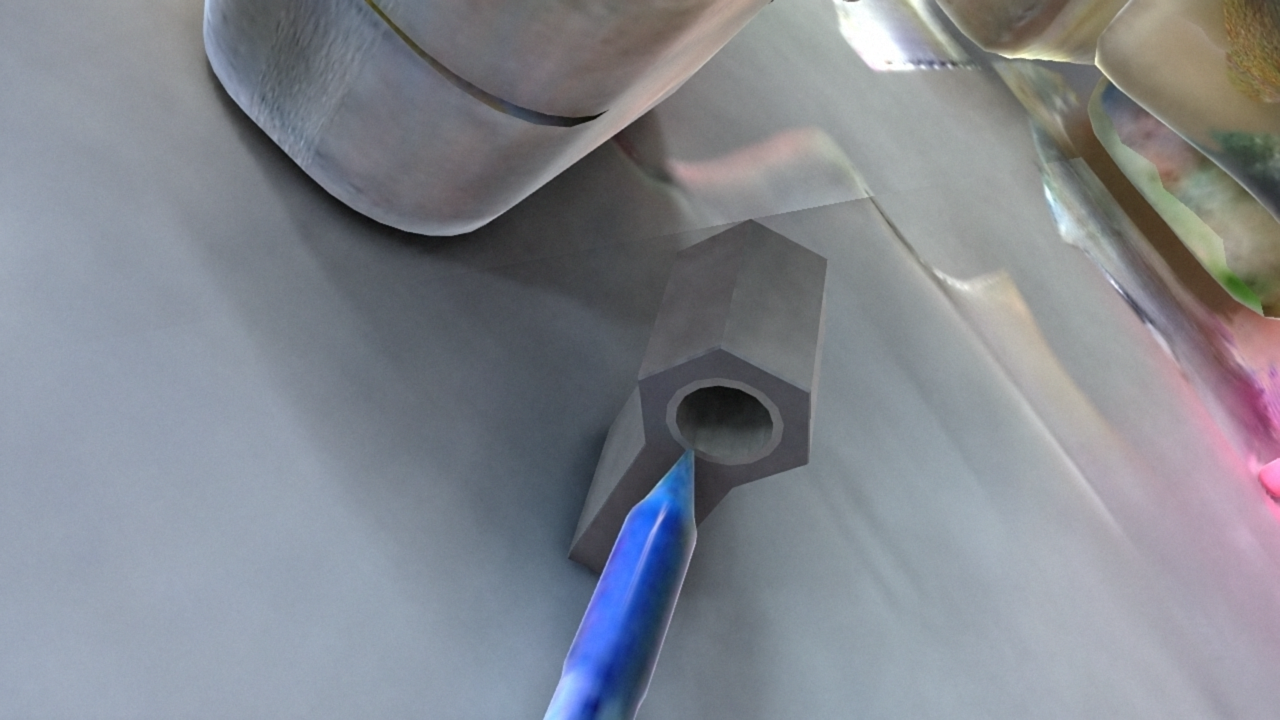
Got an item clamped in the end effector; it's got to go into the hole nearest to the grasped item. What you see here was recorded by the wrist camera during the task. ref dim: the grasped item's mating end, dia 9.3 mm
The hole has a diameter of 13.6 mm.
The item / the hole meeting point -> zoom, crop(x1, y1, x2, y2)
crop(540, 340, 850, 650)
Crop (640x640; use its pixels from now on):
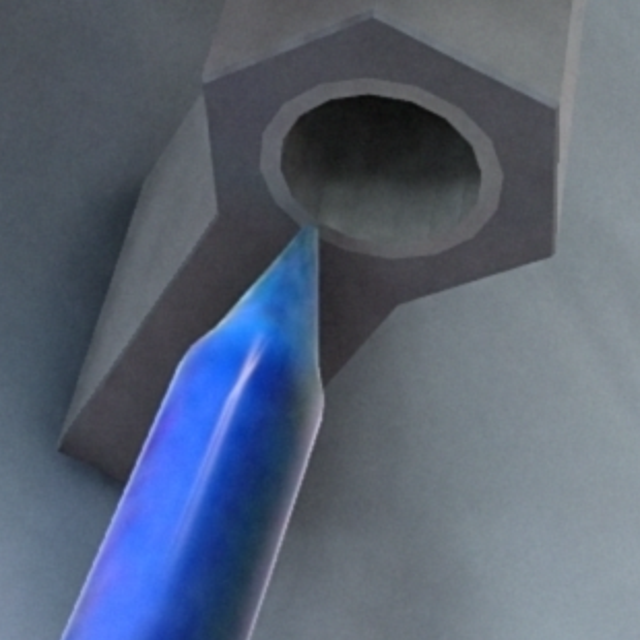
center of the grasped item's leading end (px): (310, 232)
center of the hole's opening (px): (379, 171)
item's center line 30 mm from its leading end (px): (204, 522)
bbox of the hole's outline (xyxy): [279, 94, 482, 244]
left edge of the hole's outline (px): (279, 148)
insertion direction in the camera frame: [0.20, -0.64, 0.74]
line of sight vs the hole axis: 44.1 degrees
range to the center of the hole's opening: 14.7 cm
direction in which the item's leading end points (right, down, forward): [0.24, -0.48, 0.84]
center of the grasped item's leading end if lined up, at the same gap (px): (377, 183)
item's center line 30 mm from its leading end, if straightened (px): (224, 589)
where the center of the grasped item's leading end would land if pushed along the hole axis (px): (313, 219)
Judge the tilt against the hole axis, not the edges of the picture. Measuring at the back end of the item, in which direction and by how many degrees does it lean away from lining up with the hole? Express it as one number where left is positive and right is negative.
+3.6°
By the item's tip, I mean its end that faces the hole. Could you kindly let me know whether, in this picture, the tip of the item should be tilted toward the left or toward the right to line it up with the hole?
The tip should be tilted toward the left.
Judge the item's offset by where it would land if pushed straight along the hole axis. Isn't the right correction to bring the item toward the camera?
Yes
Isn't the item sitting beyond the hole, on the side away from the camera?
Yes
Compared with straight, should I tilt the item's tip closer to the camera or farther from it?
Closer to the camera.
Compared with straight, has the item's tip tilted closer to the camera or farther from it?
Farther from the camera.
